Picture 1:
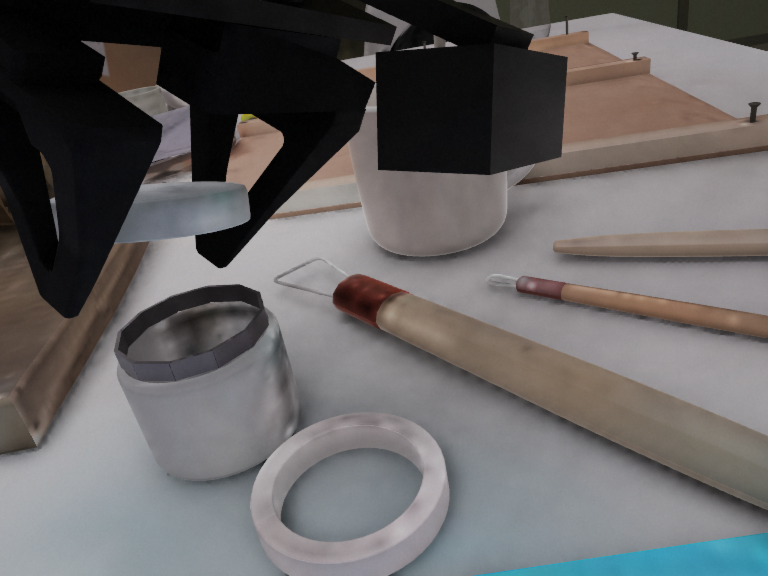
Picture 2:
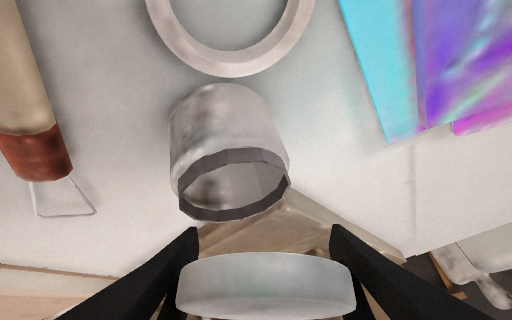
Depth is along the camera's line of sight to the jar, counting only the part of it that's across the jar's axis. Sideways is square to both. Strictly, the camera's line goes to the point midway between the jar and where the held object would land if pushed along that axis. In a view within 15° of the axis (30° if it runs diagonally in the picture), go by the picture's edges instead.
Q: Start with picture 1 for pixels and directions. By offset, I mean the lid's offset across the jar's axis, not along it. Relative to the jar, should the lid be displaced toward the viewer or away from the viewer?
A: Away from the viewer
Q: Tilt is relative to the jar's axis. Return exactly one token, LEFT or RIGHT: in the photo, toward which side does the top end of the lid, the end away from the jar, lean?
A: RIGHT
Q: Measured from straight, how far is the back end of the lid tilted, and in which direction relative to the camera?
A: 8°, away from the camera
